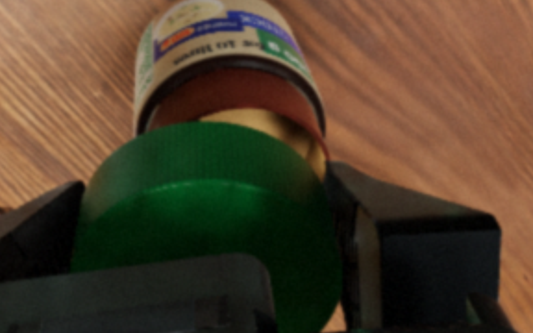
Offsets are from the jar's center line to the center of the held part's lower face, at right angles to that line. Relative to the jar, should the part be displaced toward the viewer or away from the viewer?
Away from the viewer
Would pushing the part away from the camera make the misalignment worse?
No
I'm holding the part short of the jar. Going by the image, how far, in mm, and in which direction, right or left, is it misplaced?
12 mm, left
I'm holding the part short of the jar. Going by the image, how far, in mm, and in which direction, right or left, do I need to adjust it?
12 mm, right
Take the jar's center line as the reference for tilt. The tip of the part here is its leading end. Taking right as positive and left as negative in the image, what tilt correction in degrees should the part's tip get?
-4°
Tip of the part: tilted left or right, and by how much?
Right by 4°
